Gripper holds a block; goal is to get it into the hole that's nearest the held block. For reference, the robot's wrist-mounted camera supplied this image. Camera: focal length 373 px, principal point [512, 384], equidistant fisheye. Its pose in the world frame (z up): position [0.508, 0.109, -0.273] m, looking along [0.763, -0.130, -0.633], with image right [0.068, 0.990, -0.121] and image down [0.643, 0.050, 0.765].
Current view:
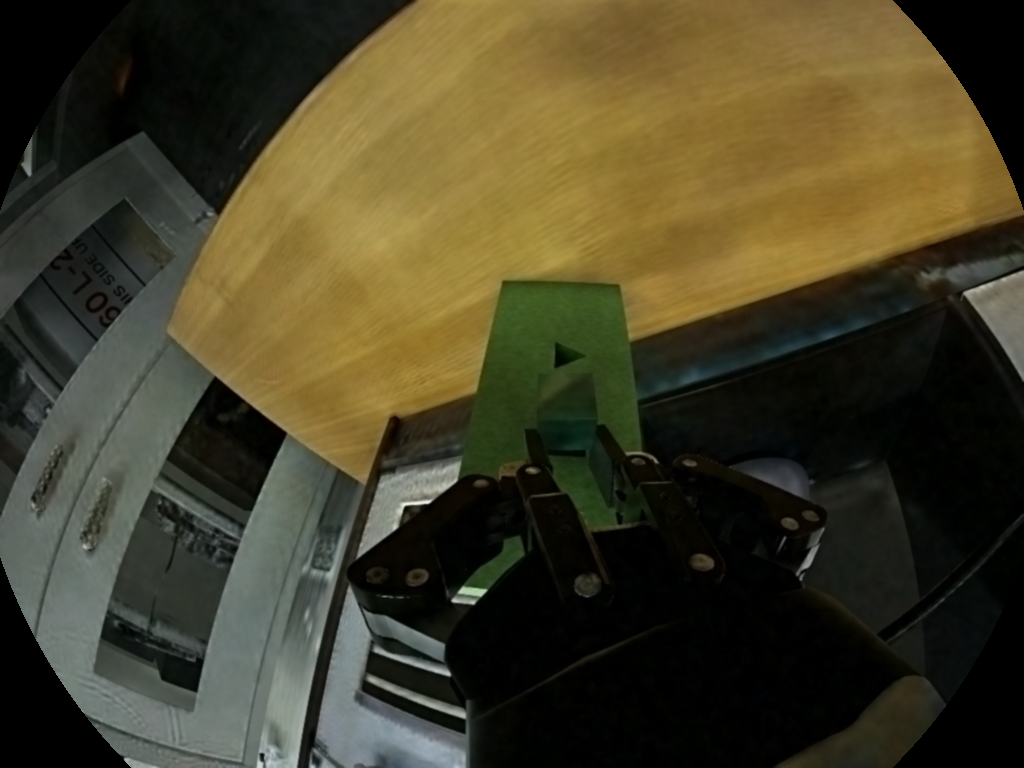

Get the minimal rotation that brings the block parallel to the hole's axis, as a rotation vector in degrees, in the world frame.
[0, 1, 0]
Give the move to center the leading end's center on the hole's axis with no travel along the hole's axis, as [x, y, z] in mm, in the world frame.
[0.0, -0.2, -8.6]
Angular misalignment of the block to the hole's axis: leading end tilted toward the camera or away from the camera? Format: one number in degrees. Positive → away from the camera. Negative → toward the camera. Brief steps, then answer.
Leading end at [564, 427]
20 mm back along its center line: [565, 402]
If it were straight, that would be at [566, 402]
The difference has a component of 0.4 px away from the camera
At about 1.82 px/mm, that's 0.4 / 1.82 = 0.2 mm
Its back end leans asin(0.2 / 20) = 1° that way, so its leading end points toward the camera
Final answer: -1
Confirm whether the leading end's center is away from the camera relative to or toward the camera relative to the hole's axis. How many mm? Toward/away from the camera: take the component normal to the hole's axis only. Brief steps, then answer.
Leading end at [564, 427], hole at [562, 433]
Gap along the axis ≈ 18.4 mm
Pushed straight in, it lands at [562, 447]
Its miss has a component of 13.9 px toward the camera
Scale that way ≈ 1.62 px/mm
Offset = 13.9 / 1.62 = 8.6 mm
Final answer: Toward, 8.6 mm
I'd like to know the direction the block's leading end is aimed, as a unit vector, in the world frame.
[1.00, 0.00, 0.01]
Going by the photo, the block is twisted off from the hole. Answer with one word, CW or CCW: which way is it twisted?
CCW
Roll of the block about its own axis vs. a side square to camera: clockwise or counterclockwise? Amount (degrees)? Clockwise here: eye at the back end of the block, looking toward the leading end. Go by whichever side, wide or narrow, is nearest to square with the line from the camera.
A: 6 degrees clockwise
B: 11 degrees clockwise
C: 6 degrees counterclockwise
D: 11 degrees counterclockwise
C
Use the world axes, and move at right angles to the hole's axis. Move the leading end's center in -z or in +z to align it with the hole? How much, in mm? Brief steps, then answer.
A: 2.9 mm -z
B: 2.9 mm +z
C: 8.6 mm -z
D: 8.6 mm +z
Move right ≈ -0.5 mm, along [0.00, 1.00, 0.03]
Move away from the camera ≈ 8.6 mm, along [0.00, 0.03, -1.00]
z: -0.5 × 0.03 + 8.6 × -1.0 = -8.6 mm
Final answer: C
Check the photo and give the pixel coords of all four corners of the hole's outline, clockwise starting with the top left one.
[538, 410], [588, 413], [588, 457], [534, 454]
